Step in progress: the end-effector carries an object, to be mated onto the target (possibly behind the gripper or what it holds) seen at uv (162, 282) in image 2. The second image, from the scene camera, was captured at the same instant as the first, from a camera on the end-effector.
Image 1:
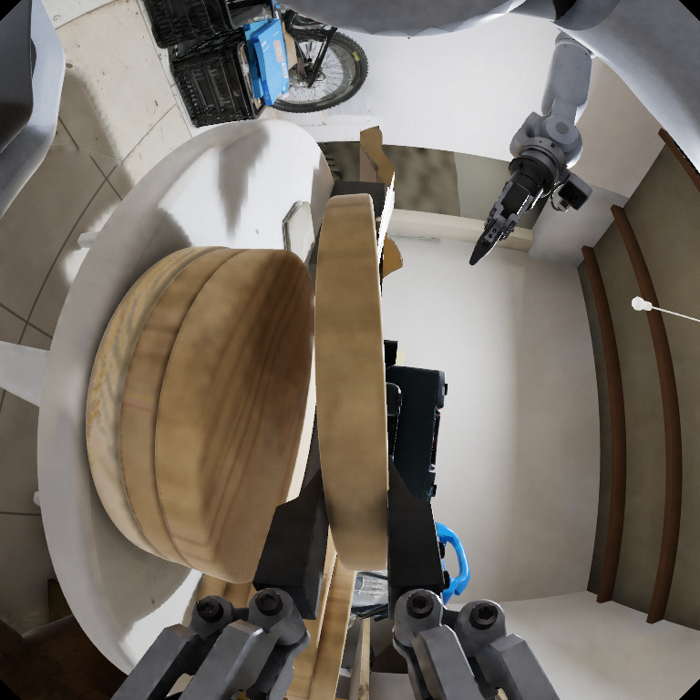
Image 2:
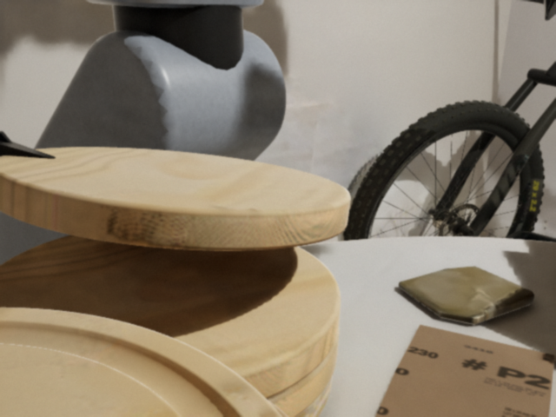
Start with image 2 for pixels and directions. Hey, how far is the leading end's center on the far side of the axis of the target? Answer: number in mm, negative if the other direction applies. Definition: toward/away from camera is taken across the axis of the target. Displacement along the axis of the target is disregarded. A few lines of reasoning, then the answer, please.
Image 2: leading end at (176, 204), target at (162, 282)
Image 1: leading end at (347, 382), target at (283, 420)
Let g be the gap along the axis, d the offset away from image 2's camera, and s the offset to the right in image 2
s ≈ 8.8 mm
In image 2 it looks 46.5 mm out along the axis: 0.9 g + 0.43 d - 0.01 s = 46.5
In image 1 it looks -26.7 mm across the axis (down is positive): -0.74 d - 0.68 s = -26.7
Solving: g = 38.4 mm, d = 28.0 mm
So: +28.0
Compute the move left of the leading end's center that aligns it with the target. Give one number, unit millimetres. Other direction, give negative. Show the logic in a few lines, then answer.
Leading end at (176, 204), target at (162, 282)
Gap along the axis ≈ 38.1 mm
Pushed straight on, it lands at (177, 262)
Its miss has a component of 14.9 px right
Scale that way ≈ 1.7 px/mm
Offset = 14.9 / 1.7 = 8.8 mm
So: +8.8
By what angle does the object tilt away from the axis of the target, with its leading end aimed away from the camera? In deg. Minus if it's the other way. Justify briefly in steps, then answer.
If it were straight, the object would be seen about 71° from end-on
It's seen about 78° from end-on
Its rear end leans 78 - 71 = 7° away from the camera, so its leading end points towards the camera
So: -7
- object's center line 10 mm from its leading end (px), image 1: (365, 382)
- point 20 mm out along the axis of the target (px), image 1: (314, 425)
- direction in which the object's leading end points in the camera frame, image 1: [-1.00, 0.05, 0.08]
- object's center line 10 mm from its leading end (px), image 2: (177, 187)
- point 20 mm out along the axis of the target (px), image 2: (161, 250)
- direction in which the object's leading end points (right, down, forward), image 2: [-0.11, 0.97, 0.19]
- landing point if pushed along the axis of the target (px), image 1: (284, 375)
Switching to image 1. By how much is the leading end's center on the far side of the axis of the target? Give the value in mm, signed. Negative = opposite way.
-10.7
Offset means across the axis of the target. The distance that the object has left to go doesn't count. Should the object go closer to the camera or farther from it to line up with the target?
Farther
